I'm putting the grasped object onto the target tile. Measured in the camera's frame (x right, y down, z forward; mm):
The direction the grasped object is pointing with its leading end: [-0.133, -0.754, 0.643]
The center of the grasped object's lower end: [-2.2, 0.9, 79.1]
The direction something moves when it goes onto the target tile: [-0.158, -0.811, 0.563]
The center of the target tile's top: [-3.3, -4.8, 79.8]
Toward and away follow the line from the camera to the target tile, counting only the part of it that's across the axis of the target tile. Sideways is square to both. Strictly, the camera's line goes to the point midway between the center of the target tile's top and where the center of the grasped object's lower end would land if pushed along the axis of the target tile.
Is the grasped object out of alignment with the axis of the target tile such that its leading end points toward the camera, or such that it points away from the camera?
away
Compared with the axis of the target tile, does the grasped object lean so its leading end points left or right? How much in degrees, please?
right, 1°
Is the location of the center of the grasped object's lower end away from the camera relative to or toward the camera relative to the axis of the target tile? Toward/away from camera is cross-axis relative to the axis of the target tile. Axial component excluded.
away
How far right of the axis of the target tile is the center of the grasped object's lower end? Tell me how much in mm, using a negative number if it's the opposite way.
0
